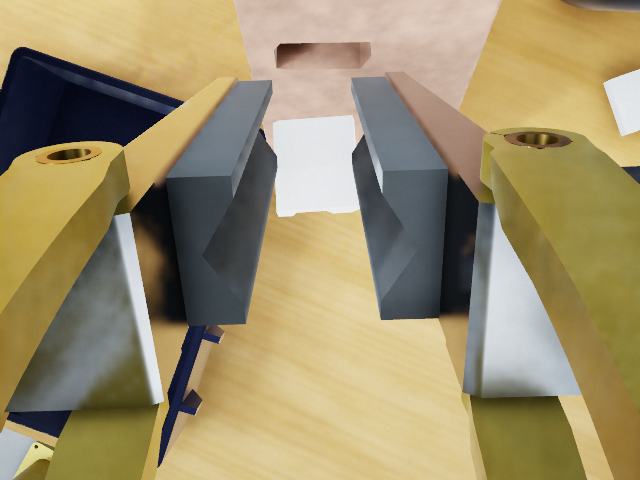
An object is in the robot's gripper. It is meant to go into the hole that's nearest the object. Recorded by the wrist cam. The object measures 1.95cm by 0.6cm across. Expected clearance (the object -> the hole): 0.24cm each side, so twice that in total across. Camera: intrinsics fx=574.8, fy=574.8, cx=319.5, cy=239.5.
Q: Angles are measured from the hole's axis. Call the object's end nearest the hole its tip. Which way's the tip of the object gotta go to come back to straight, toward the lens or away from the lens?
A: Away

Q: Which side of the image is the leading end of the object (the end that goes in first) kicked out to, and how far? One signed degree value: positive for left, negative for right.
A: 3.1°

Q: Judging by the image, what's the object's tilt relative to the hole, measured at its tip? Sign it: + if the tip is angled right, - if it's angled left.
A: -3.1°

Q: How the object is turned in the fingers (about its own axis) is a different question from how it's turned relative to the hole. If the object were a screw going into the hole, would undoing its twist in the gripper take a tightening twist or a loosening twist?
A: It would take a tightening twist of 2.0 degrees.

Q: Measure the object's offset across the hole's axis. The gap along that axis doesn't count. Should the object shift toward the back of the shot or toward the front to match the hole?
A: Toward the front

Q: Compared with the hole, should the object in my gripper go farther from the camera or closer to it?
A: It should go closer to the camera.

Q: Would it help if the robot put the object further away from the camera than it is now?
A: No

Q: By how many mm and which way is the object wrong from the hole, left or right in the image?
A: 2 mm left
